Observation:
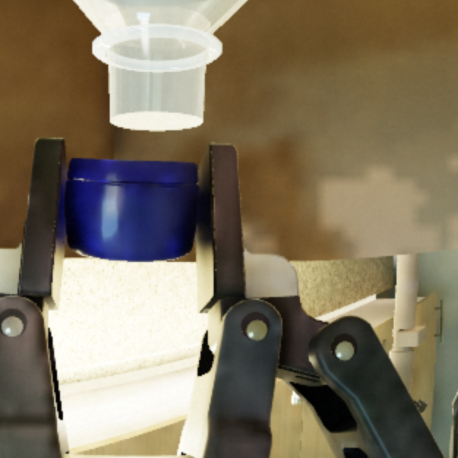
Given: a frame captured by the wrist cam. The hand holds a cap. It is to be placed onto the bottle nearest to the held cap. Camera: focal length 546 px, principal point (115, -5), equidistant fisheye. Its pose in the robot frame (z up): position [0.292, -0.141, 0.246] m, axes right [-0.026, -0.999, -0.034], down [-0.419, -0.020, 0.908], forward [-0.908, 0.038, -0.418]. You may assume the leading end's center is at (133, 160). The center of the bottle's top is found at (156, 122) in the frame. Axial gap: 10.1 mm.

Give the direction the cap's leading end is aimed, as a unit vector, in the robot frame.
[0.12, -0.01, -0.99]

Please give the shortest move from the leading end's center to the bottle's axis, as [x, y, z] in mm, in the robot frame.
[-2.9, -5.3, 0.0]

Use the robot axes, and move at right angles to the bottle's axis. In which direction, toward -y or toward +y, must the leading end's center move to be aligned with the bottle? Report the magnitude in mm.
-y, 5.3 mm

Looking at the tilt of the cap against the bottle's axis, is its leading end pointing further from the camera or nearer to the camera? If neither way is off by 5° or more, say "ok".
Nearer

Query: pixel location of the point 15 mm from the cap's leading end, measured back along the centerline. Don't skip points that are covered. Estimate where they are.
(130, 223)

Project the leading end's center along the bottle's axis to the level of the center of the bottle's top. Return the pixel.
(134, 119)

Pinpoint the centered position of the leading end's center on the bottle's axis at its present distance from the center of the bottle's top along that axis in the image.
(155, 162)
